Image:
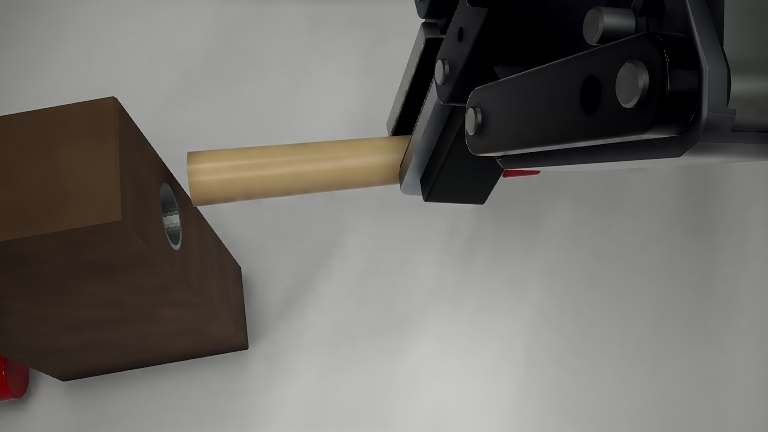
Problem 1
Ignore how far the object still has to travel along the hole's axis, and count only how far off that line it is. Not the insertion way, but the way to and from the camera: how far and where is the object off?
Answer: 5.4 mm too far from the camera
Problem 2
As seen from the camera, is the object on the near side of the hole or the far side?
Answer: far
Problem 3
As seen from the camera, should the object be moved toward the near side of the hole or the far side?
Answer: near
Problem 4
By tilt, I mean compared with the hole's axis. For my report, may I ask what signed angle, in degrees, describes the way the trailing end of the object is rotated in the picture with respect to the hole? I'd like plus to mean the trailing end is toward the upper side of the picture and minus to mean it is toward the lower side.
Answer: -5°
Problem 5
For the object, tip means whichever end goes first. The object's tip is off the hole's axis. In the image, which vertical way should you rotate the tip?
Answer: Down
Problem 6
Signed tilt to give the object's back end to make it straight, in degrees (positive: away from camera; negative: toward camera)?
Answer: -7°
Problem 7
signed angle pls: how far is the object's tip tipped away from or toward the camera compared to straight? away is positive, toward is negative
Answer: -7°
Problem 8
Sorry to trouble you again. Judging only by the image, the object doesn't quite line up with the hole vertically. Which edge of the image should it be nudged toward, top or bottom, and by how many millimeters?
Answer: Bottom, 7.6 mm
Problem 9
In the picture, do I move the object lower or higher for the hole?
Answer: Move it lower in the picture.
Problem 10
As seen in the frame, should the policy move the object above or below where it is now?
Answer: Below
